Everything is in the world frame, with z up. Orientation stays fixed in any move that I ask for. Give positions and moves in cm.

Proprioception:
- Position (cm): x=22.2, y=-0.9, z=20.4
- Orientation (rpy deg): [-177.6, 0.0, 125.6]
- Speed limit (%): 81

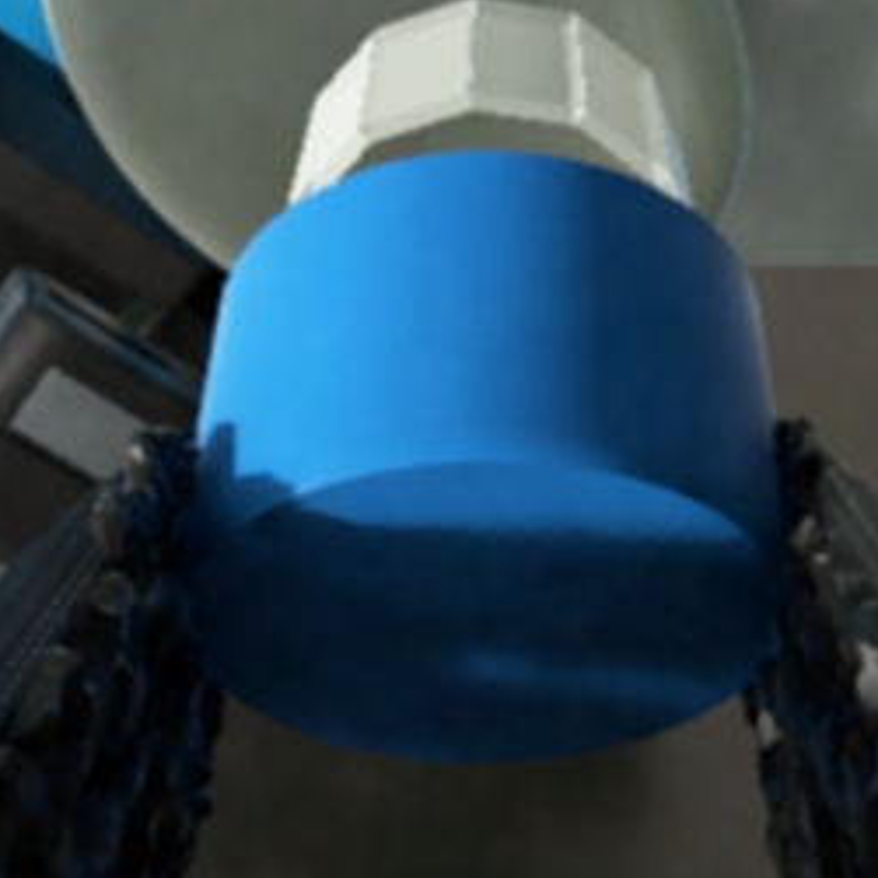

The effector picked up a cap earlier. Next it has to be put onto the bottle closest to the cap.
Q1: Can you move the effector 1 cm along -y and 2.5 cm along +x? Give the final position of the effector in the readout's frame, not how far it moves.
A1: x=24.7, y=-1.9, z=20.4
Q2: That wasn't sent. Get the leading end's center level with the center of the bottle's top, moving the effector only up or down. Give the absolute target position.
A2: x=22.2, y=-0.9, z=19.7
